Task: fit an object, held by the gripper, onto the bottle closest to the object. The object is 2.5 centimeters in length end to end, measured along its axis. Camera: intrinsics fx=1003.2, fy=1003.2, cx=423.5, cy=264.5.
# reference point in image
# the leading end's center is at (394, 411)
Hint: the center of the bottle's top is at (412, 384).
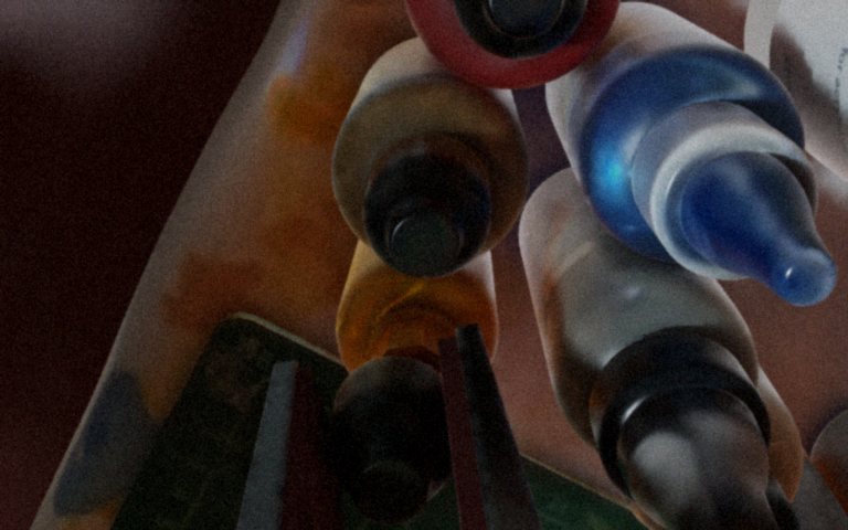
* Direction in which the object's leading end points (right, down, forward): [-0.01, -0.31, 0.95]
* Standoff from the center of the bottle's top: 11 mm
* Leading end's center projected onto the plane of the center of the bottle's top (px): (398, 379)
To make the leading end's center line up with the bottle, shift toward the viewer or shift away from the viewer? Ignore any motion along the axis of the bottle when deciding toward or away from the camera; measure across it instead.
Away
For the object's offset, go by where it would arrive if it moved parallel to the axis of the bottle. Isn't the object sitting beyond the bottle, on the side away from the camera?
No
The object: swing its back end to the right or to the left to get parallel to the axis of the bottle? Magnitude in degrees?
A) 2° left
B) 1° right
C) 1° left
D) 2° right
A
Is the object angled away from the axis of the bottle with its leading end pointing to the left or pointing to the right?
Left
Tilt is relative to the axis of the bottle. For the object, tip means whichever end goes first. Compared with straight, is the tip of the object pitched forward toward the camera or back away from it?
The tip is pitched back away from the camera.
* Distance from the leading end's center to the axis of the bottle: 2 mm
